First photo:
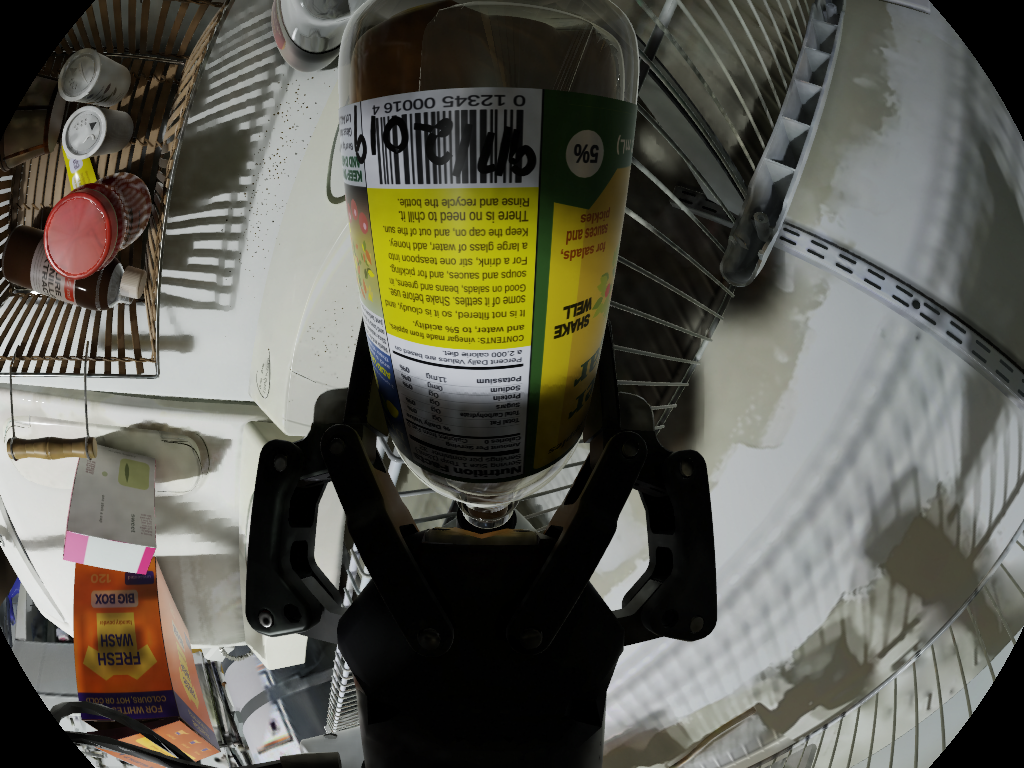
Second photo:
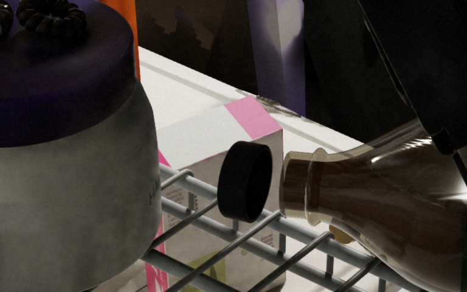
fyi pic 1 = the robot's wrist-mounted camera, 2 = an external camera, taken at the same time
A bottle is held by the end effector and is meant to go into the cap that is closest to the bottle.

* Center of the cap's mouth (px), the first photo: x=487, y=516
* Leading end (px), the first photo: x=487, y=507
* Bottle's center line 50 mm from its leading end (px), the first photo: x=487, y=436
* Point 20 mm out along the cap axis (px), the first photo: x=491, y=490
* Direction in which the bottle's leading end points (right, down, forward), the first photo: [-0.04, 0.77, 0.63]
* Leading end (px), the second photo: x=284, y=183
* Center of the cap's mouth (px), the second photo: x=258, y=184
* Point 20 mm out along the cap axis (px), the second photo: x=309, y=194
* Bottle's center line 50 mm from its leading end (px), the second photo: x=419, y=196
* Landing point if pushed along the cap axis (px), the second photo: x=260, y=178
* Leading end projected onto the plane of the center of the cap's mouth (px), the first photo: x=485, y=519
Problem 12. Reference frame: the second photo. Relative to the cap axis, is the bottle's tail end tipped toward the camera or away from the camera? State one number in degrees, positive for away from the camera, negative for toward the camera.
7
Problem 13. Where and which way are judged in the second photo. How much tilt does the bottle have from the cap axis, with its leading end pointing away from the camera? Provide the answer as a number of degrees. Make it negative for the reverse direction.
-7
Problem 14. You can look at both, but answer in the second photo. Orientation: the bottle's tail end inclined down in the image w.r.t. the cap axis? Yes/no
No
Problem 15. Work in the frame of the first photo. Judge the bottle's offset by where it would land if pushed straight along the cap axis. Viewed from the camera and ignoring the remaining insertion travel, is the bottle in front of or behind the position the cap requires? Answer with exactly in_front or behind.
in_front
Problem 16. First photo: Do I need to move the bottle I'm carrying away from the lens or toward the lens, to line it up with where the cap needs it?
I need to move it away from the lens.
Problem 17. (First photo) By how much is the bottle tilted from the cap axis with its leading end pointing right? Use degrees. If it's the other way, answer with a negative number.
6
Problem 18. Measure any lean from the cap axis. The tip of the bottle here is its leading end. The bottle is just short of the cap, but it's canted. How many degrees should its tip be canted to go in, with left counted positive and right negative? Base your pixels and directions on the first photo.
+6°
